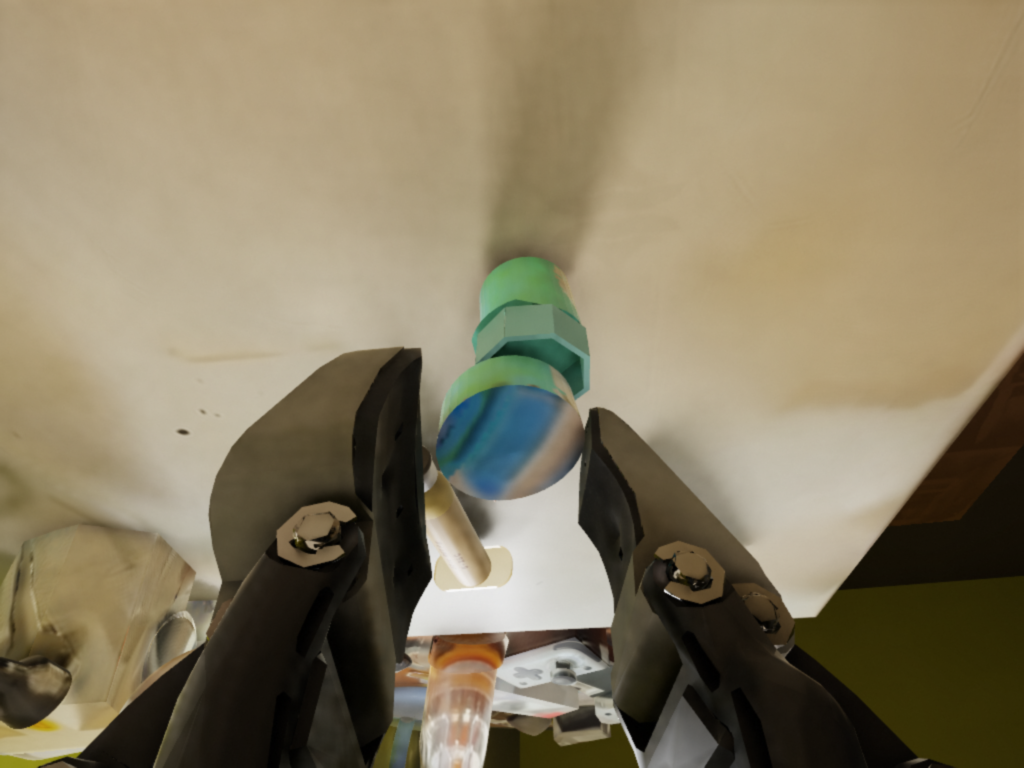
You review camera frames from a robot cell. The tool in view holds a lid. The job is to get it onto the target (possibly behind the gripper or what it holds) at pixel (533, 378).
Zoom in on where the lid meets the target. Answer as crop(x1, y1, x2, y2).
crop(410, 250, 670, 510)
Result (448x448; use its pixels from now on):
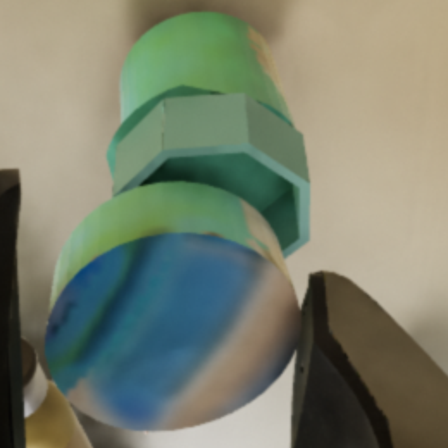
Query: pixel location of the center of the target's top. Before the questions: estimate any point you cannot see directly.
[212, 221]
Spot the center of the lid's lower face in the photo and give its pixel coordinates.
[167, 283]
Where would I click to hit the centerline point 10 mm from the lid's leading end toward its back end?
[166, 328]
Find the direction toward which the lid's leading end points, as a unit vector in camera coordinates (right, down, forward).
[-0.01, -0.52, 0.86]
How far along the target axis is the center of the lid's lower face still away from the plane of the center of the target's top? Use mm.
6.1 mm
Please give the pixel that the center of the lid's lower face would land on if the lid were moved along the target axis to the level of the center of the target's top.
[167, 250]
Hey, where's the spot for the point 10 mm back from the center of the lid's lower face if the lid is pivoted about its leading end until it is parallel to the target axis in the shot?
[166, 343]
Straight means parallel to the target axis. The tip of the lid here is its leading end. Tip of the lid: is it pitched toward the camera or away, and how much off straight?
Away, 15.6°
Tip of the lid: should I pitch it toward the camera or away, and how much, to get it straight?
Toward, 15.6°
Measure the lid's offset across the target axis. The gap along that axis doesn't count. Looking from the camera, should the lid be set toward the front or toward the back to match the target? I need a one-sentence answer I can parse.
It should be set toward the front.
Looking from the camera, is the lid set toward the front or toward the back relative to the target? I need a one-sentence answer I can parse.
It is set toward the back.
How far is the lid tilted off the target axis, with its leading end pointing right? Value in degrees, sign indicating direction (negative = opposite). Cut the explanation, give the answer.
-0.9
